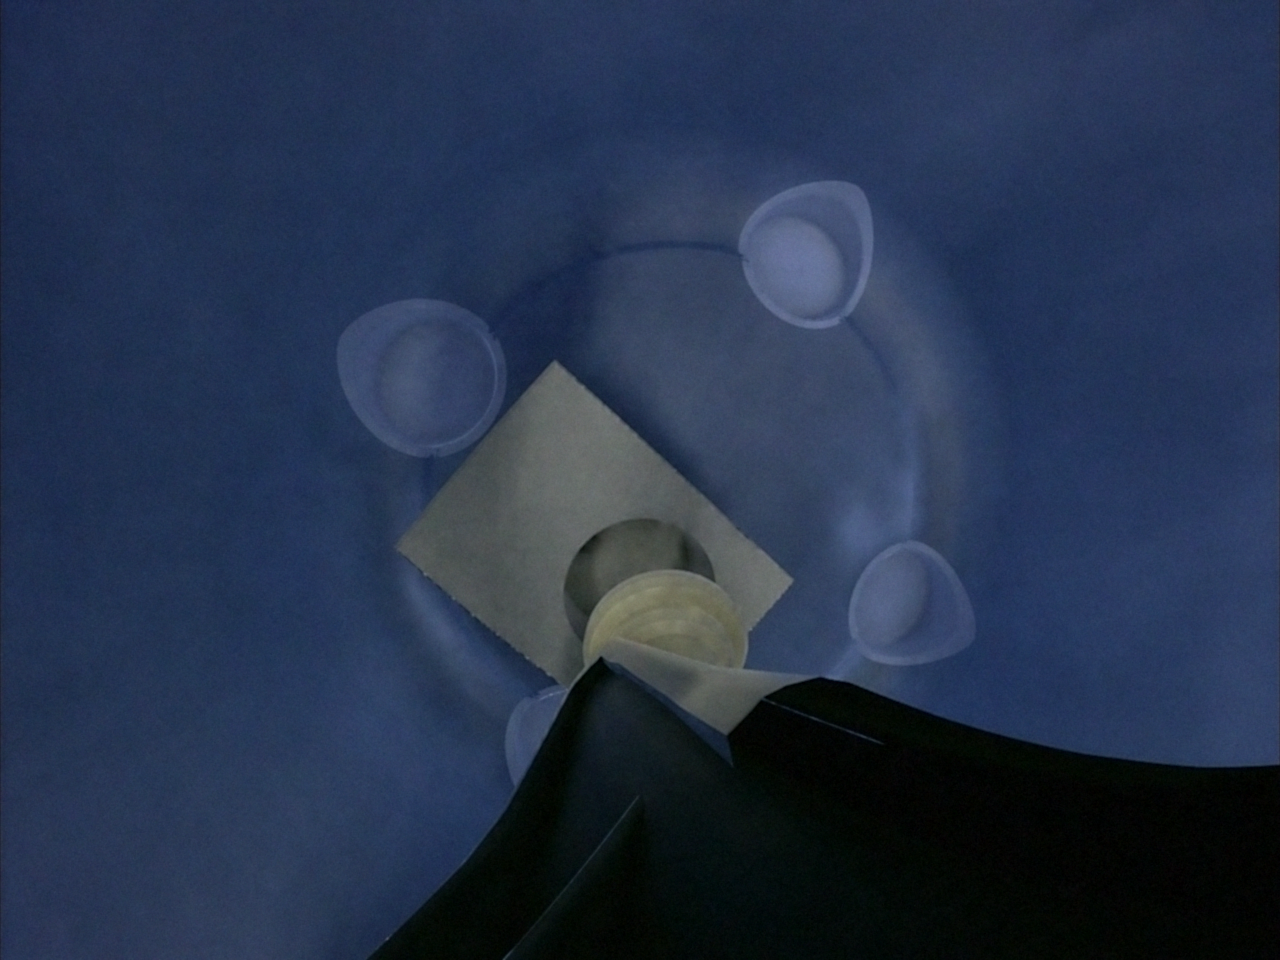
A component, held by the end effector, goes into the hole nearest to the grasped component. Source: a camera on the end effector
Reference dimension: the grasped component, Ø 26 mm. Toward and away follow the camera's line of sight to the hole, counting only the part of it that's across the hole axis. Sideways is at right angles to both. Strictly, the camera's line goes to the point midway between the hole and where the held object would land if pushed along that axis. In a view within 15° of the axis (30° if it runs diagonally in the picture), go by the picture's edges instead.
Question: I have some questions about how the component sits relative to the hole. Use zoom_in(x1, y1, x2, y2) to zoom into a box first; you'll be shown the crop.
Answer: zoom_in(420, 430, 770, 780)
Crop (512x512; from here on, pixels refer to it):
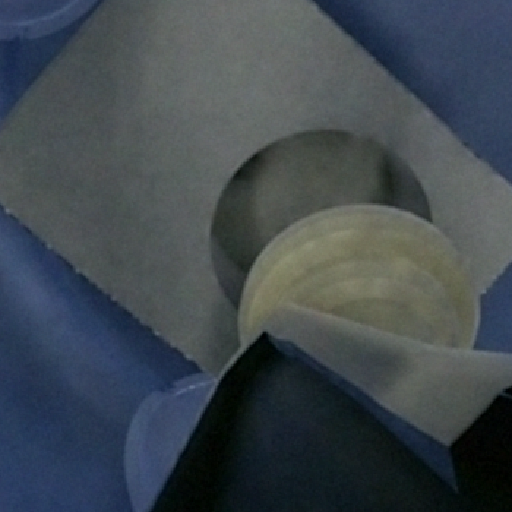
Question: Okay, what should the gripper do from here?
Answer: Swing the component's back end 8 degrees right and 5 degrees closer to the camera, pivoting on its leading end. Move the component 1.7 mm closer to the camera. Then push it straight in.
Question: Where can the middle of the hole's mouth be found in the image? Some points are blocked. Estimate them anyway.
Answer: [323, 240]
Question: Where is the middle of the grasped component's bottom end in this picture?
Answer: [357, 309]
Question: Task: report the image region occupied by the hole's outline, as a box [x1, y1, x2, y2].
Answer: [210, 129, 433, 344]
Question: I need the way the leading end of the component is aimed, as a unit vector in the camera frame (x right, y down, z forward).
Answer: [-0.05, -0.22, 0.97]
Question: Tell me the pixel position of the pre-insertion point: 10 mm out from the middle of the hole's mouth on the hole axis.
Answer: [335, 263]
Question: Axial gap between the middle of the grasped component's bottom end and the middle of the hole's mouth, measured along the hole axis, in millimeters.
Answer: 21.5 mm
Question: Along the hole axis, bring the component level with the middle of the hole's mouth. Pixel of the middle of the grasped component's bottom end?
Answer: [327, 252]
